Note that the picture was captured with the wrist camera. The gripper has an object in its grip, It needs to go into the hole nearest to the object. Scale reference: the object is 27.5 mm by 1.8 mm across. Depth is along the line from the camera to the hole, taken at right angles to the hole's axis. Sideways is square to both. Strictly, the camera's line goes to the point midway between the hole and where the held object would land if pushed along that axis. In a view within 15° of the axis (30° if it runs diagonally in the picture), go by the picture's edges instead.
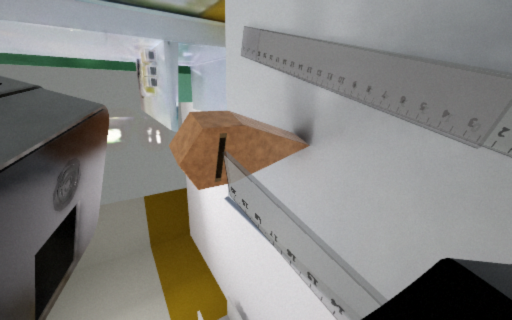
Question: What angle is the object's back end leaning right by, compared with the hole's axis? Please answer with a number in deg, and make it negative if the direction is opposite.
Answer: 6

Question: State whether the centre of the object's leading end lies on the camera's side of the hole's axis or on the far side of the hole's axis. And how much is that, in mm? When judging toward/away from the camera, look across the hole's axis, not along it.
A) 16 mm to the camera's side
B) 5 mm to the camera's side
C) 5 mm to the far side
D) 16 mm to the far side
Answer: A

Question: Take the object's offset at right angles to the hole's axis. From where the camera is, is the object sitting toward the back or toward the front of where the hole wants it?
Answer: front

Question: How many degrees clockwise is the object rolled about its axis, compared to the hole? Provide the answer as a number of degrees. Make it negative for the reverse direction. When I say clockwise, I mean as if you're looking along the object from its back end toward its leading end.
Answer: -14
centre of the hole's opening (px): x=220, y=159
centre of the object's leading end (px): x=228, y=174
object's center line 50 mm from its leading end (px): x=304, y=255
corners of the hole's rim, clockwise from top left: x=219, y=138, x=225, y=137, x=220, y=177, x=215, y=178
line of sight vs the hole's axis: 41°
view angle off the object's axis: 46°
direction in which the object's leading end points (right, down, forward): [-0.58, -0.48, 0.66]
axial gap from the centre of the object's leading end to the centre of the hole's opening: 30 mm
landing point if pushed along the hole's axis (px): x=205, y=143
